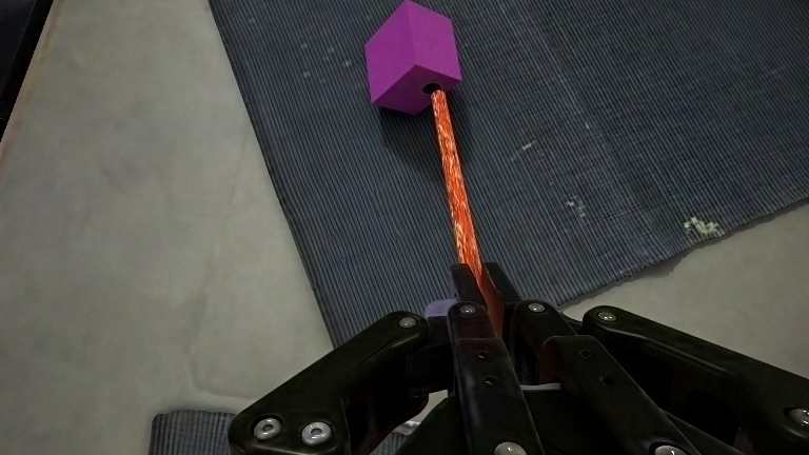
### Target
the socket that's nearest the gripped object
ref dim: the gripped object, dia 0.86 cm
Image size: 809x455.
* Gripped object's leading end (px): [438, 96]
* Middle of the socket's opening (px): [431, 88]
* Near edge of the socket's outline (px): [430, 83]
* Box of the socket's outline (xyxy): [421, 83, 441, 94]
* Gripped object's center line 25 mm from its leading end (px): [442, 119]
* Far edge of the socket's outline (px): [432, 93]
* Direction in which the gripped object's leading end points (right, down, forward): [-0.05, -0.75, 0.66]
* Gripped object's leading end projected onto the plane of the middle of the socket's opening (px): [436, 83]
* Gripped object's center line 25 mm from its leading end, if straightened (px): [443, 132]
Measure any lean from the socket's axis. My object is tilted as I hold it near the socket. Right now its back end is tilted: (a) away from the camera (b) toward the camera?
b
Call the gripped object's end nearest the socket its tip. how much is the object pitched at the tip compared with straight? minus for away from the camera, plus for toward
-28°
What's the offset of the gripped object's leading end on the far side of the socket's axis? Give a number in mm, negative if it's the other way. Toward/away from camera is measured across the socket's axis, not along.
-5.5
